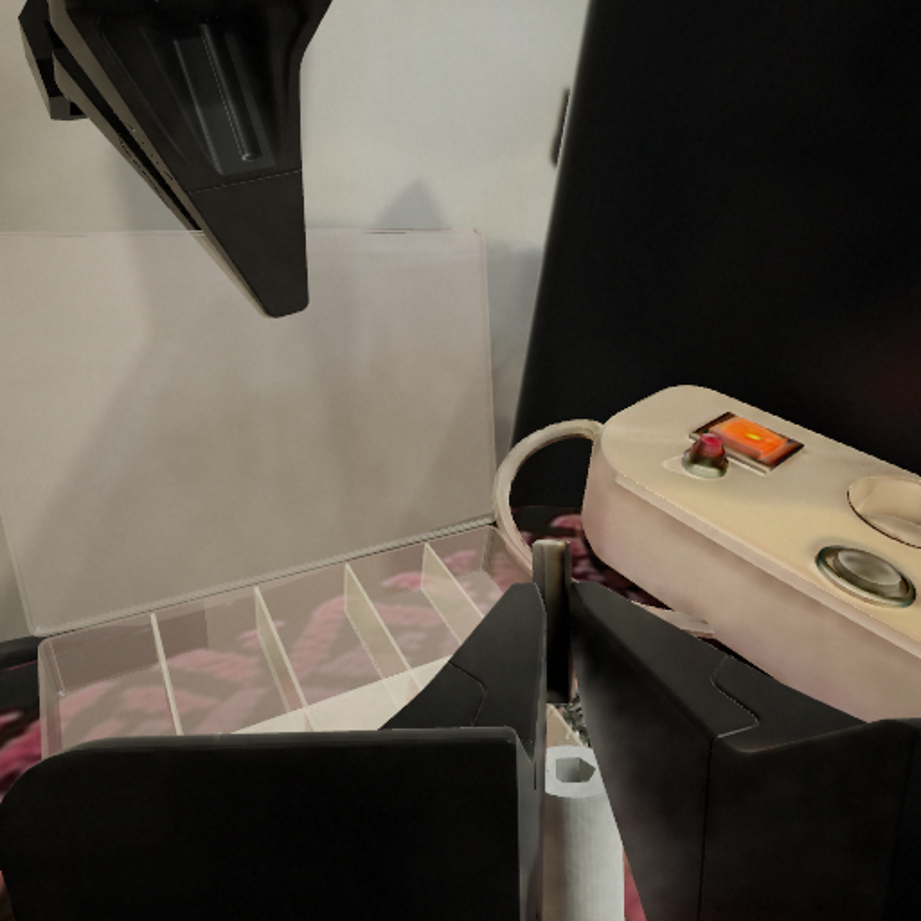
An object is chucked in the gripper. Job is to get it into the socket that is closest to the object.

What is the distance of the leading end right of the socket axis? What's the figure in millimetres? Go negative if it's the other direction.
-2
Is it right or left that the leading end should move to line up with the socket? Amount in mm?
right, 2 mm
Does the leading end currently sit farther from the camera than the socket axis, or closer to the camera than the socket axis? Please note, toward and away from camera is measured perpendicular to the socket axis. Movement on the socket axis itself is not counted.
farther
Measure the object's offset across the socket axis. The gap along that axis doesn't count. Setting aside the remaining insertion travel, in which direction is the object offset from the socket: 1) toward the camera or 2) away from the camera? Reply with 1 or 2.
2
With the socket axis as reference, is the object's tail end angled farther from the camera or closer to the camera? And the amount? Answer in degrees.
farther, 5°
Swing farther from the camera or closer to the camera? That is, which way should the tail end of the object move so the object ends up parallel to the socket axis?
closer
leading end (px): [556, 699]
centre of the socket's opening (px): [571, 769]
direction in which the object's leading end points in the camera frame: [0.04, 1.00, 0.00]
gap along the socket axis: 11 mm
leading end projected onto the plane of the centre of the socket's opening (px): [558, 764]
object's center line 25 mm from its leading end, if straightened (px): [551, 549]
